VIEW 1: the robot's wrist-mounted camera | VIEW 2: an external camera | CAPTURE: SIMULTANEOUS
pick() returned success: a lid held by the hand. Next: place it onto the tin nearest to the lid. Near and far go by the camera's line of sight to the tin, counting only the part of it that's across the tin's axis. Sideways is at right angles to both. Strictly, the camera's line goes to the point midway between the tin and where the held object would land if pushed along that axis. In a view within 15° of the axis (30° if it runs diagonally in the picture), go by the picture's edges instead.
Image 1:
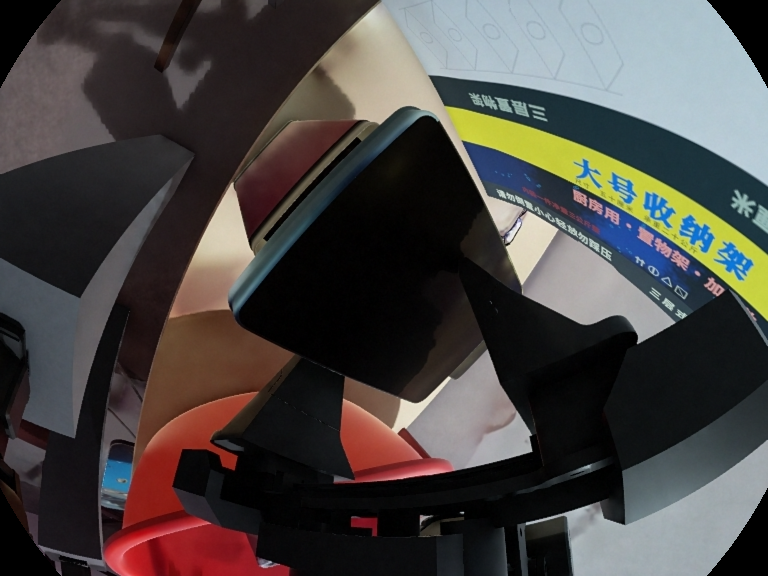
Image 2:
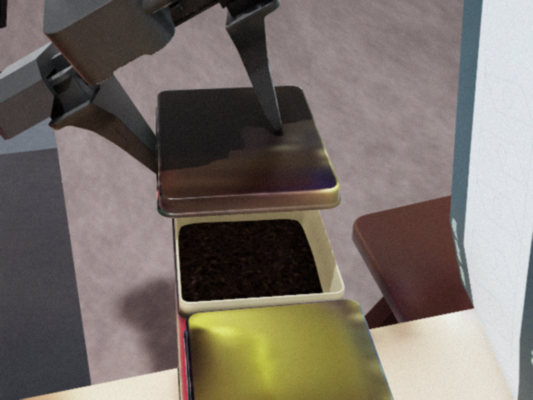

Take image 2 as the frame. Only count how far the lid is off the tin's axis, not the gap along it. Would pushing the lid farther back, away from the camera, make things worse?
Yes

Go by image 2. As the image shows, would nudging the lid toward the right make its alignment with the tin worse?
No
